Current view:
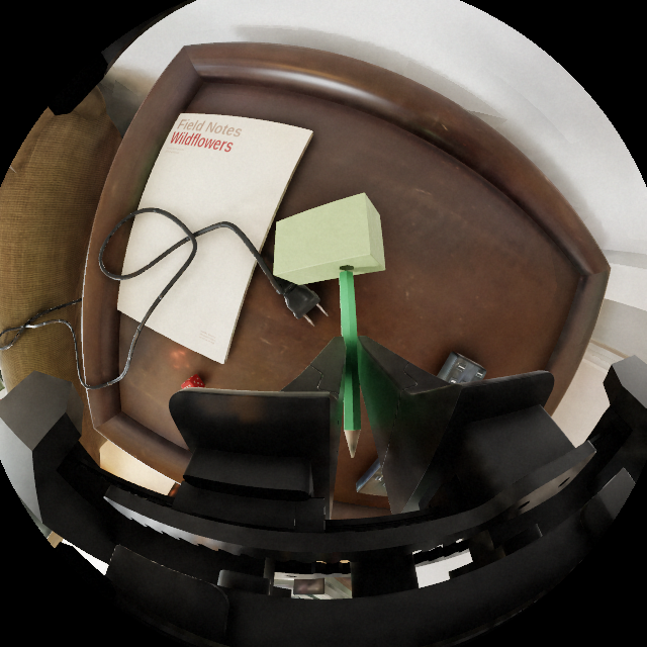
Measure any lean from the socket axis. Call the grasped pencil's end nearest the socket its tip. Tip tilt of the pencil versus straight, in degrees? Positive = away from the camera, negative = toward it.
+13.7°
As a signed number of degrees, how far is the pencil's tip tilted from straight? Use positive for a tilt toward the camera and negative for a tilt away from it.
-13.7°
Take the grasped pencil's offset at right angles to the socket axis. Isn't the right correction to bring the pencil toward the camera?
Yes
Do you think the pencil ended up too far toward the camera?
No
